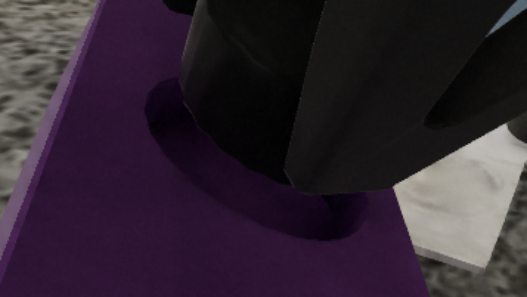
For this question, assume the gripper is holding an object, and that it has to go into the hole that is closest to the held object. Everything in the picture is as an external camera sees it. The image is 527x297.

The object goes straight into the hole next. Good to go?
Not yet. Swing the object's back end 5° right and 14° away from the camera, pivoting on its leading end. Shift the object 1.5 mm away from the camera. Then slide it straight in.

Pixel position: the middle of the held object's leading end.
[293, 112]

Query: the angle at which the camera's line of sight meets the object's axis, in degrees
52°

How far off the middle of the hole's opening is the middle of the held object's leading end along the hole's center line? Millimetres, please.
7.7 mm

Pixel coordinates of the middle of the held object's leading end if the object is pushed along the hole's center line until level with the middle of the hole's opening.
[263, 156]
